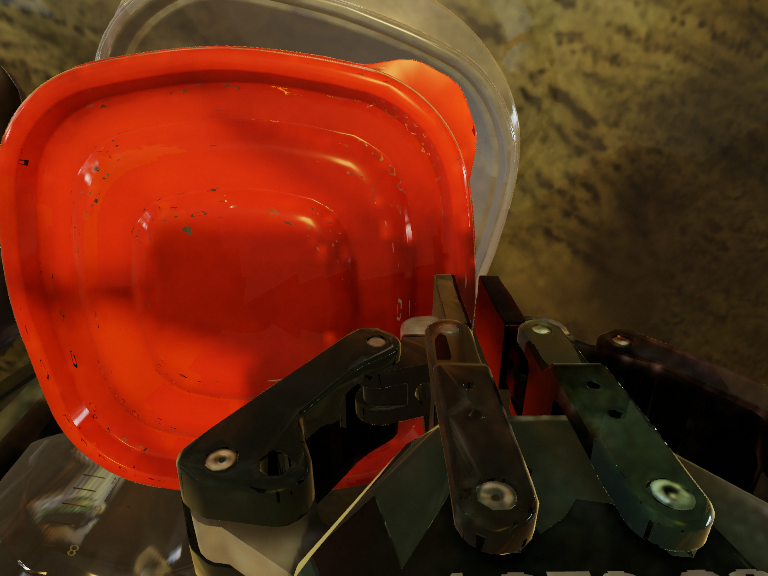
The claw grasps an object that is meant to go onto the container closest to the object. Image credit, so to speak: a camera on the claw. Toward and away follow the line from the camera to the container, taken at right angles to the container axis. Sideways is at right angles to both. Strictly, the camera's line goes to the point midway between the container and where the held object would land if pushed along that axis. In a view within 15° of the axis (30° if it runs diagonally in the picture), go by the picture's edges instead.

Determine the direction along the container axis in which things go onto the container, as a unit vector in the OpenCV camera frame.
[-0.02, -0.41, 0.91]

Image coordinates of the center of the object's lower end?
(259, 289)

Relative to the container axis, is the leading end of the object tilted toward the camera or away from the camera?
Away

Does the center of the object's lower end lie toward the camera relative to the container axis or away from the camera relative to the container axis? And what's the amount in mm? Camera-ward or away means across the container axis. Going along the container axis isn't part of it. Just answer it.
20.5 mm away

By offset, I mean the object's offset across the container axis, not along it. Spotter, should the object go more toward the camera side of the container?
Yes

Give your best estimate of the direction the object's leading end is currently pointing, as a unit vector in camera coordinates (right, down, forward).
[-0.02, -0.31, 0.95]

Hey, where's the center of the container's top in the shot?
(293, 225)

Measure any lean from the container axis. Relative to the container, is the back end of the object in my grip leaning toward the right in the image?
No

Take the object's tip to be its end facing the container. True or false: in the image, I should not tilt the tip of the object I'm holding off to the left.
False

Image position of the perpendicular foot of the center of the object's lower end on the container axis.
(285, 241)

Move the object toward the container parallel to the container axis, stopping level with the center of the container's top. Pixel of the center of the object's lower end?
(269, 269)

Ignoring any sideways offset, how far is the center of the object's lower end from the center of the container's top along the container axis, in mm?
18.7 mm
